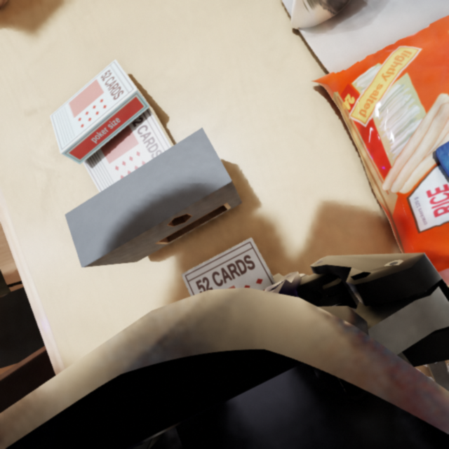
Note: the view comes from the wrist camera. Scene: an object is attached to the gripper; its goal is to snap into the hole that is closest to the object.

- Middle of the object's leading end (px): (217, 255)
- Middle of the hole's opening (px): (194, 225)
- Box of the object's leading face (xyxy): [180, 237, 251, 274]
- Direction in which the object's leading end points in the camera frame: [-0.45, -0.87, 0.19]
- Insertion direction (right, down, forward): [-0.45, -0.87, 0.21]
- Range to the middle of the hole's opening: 17.3 cm
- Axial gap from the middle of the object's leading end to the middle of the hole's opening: 34.3 mm
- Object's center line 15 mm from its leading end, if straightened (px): (225, 271)
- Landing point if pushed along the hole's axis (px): (200, 221)
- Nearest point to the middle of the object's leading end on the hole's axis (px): (210, 259)

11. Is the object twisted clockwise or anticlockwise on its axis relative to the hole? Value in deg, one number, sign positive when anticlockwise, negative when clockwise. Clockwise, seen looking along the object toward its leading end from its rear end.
-6

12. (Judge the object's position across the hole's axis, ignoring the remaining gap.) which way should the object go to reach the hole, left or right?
left

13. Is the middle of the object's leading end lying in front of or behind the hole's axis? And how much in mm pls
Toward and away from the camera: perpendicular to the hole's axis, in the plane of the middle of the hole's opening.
Can't tell exactly from this view: probably between 12.0 mm in front and 2.0 mm behind. A closer look or another angle would help.

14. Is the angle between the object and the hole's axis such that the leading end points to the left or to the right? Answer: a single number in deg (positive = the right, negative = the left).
0
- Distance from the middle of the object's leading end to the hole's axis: 7.3 mm
